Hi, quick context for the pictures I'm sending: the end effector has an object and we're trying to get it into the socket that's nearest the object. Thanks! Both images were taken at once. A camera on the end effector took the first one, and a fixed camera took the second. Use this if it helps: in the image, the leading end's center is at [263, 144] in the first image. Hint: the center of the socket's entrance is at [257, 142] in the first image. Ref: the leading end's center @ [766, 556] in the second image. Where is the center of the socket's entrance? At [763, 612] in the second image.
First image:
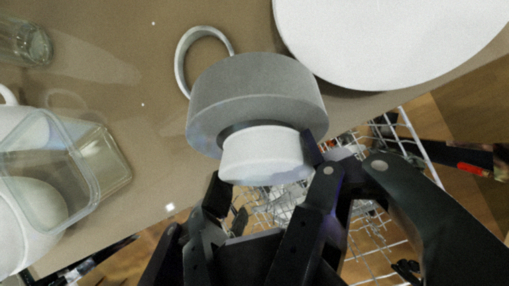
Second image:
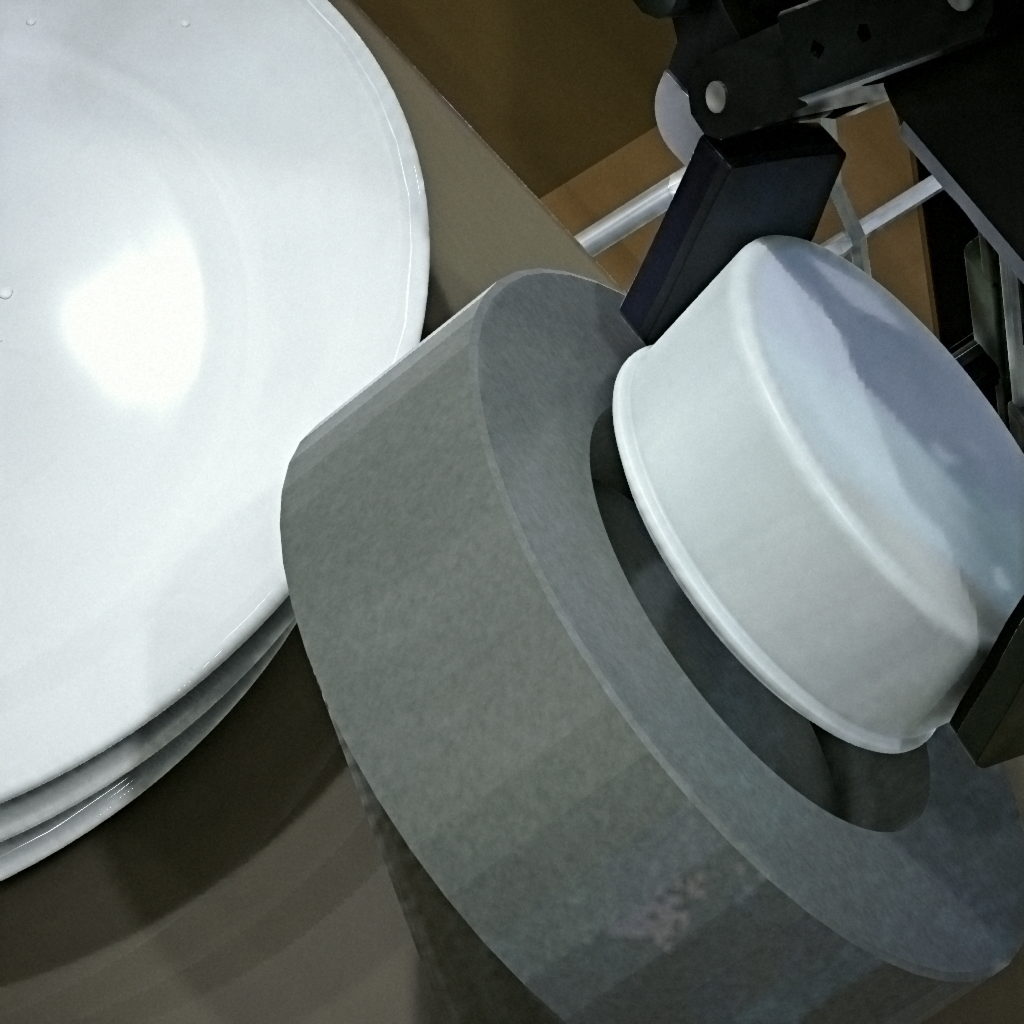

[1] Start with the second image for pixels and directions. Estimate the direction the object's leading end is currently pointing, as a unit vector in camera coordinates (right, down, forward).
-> [-0.72, 0.55, 0.43]
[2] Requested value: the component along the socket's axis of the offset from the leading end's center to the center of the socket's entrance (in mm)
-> 5.0
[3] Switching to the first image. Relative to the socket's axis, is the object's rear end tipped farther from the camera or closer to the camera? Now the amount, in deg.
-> 1° closer
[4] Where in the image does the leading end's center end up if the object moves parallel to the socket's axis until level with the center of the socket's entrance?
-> [262, 139]
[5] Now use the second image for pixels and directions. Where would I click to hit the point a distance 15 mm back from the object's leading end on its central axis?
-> [845, 498]
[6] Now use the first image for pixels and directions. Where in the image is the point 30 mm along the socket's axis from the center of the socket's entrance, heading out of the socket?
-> [260, 174]
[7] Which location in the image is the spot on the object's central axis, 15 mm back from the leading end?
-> [264, 161]
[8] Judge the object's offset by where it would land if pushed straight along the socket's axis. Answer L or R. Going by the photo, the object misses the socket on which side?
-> R
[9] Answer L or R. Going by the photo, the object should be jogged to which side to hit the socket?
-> L
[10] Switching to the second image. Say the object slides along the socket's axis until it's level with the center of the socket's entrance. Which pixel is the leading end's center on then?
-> [740, 575]
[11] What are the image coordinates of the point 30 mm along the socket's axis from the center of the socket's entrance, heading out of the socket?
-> [926, 494]
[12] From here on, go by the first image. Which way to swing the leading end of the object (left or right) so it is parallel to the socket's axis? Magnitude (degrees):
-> 1° left
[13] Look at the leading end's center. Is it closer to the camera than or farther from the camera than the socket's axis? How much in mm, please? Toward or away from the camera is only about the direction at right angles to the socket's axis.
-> 3.9 mm closer
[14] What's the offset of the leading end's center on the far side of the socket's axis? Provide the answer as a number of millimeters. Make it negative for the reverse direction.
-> -3.9
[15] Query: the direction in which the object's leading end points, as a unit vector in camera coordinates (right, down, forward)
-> [-0.04, -0.89, 0.45]
